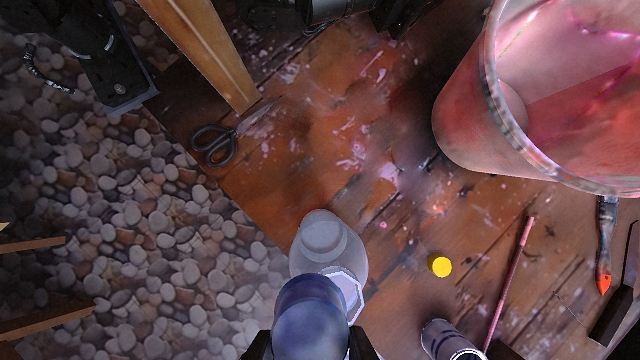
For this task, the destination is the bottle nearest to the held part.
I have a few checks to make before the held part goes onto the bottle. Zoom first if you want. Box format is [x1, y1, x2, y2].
[210, 170, 400, 360]
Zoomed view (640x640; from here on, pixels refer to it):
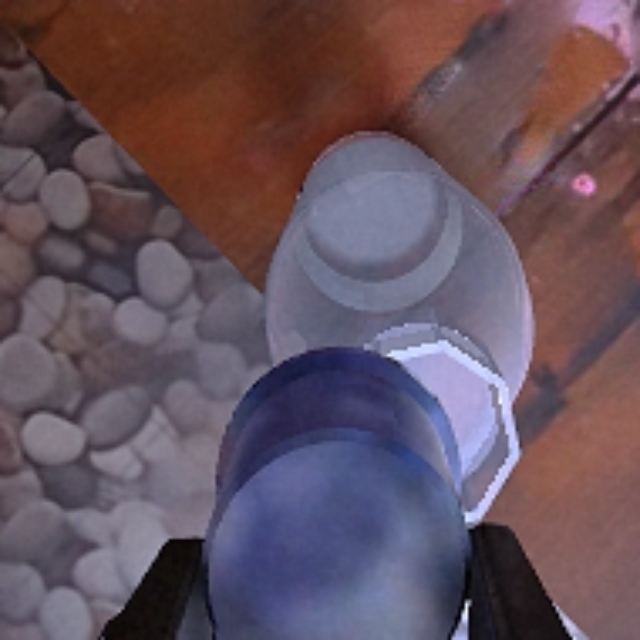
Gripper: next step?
Shift the held part 12.8 mm right. Then push it straight on.
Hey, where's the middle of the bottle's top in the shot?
[427, 437]
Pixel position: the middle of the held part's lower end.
[339, 468]
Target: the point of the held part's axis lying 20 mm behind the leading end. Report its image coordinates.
[337, 573]
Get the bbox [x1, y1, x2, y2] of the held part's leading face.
[219, 347, 457, 591]
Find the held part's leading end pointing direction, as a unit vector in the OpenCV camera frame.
[-0.03, 0.04, 1.00]
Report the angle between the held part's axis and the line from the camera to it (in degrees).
29°
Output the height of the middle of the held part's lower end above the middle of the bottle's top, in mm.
4.6 mm
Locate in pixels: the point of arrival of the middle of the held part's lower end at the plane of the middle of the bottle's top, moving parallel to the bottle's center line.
[339, 451]
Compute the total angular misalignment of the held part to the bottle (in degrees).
2°
